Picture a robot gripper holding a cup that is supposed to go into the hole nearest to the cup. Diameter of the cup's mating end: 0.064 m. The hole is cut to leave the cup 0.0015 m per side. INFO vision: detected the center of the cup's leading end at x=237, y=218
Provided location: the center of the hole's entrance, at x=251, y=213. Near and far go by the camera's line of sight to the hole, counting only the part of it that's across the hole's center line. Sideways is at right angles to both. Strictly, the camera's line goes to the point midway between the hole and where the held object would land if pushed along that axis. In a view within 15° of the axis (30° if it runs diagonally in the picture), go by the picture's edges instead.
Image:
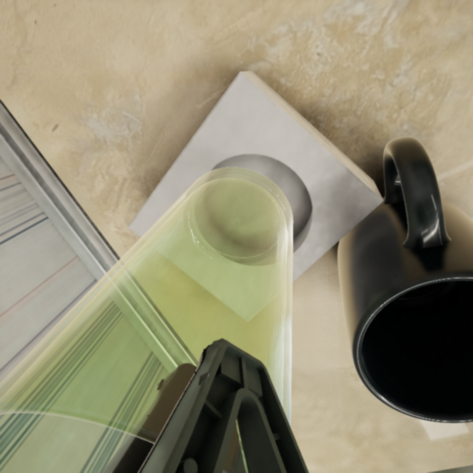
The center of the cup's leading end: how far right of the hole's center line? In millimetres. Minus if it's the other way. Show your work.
Leading end at x=237, y=218, hole at x=251, y=213
Gap along the axis ≈ 7.2 mm
Pushed straight in, it lands at x=239, y=213
Its miss has a component of 10.6 px left
Scale that way ≈ 1.77 px/mm
Offset = 10.6 / 1.77 = 6.0 mm
So: -6.0
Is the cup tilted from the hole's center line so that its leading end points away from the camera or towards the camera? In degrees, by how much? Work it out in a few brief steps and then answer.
If it were straight, the cup would be seen about 24° from end-on
It's seen about 32° from end-on
Its back end leans 32 - 24 = 8° away from the camera, so its leading end points towards the camera
So: 8 degrees towards
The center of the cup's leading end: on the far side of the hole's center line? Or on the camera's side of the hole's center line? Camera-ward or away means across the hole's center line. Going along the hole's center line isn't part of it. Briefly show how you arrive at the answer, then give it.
Leading end at x=237, y=218, hole at x=251, y=213
Gap along the axis ≈ 7.2 mm
Pushed straight in, it lands at x=239, y=213
Its miss has a component of 5.5 px away from the camera
Scale that way ≈ 1.63 px/mm
Offset = 5.5 / 1.63 = 3.4 mm
So: far side
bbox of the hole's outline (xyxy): [194, 153, 312, 265]
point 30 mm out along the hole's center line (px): x=242, y=235
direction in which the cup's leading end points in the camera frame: [0.21, -0.54, 0.82]
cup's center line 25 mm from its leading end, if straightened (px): x=227, y=236
